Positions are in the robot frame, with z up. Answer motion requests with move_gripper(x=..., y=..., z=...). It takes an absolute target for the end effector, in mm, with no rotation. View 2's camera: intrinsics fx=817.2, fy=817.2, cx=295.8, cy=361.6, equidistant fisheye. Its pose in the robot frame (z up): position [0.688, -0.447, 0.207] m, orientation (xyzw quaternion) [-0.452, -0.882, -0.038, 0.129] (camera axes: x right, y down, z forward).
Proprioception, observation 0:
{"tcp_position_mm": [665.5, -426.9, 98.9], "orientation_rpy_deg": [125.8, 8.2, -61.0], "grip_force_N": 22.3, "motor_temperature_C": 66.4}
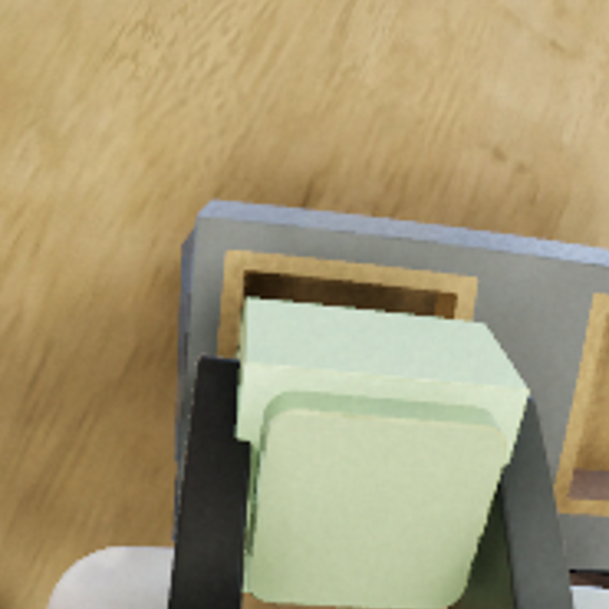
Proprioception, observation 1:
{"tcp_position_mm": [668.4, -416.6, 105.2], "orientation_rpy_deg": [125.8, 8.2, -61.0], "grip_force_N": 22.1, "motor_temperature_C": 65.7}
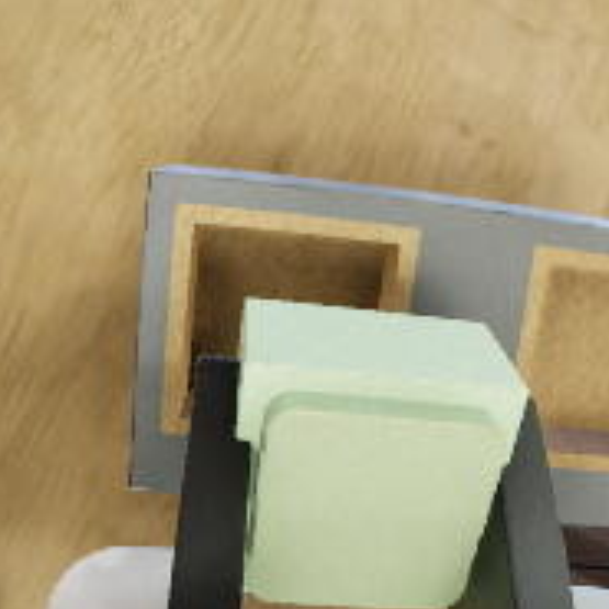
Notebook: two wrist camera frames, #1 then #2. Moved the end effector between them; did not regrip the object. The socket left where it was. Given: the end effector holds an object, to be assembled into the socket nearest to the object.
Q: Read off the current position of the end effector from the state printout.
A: [668.4, -416.6, 105.2]
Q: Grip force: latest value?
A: 22.1 N
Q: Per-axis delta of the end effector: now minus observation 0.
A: [2.9, 10.3, 6.3]
